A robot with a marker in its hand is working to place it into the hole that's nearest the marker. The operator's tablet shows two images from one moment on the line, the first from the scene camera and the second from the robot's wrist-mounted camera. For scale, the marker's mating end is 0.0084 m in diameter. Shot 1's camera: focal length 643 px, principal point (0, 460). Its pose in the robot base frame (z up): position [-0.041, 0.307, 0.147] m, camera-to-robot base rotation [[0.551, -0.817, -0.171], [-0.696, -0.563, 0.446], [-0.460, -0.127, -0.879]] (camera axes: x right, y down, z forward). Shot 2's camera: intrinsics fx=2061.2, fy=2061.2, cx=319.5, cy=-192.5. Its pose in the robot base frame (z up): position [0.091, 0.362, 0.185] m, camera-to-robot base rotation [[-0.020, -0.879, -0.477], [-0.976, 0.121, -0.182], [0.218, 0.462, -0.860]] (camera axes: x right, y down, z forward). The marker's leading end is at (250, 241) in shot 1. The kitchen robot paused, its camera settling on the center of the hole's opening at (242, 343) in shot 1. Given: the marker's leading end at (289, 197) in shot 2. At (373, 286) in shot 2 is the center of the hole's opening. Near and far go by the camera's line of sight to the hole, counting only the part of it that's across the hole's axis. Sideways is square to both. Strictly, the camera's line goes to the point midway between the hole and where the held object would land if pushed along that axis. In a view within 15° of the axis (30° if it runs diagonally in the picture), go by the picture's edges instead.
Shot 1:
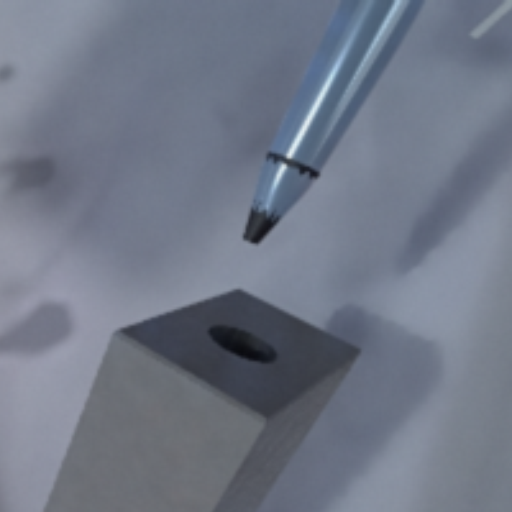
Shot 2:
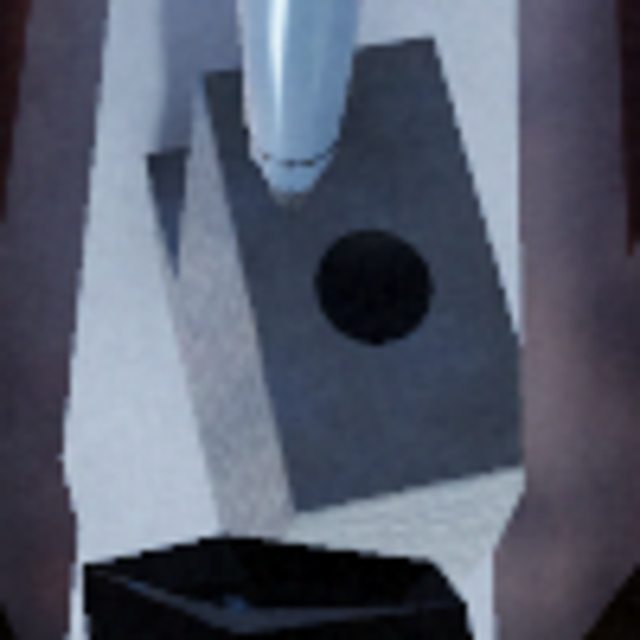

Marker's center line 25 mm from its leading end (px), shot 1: (363, 35)
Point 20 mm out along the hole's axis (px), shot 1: (322, 193)
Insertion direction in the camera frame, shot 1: [-0.24, 0.77, 0.59]
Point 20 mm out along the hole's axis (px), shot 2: (405, 198)
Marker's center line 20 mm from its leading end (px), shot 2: (298, 47)
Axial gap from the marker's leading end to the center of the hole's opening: 11 mm
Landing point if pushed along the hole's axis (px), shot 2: (279, 243)
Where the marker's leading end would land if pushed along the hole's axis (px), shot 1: (215, 313)

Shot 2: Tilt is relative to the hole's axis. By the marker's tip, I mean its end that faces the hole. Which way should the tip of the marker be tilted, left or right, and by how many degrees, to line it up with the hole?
Left, 6 degrees

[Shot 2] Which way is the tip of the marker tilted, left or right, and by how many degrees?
Right, 6 degrees

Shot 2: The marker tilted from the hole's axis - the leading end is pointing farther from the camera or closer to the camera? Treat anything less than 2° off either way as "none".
Closer

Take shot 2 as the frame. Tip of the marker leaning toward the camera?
Yes

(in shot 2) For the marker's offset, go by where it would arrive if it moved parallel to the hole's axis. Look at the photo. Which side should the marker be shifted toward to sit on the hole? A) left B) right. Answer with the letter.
B

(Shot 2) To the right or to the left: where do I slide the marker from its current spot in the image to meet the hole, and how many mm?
To the right, 8 mm
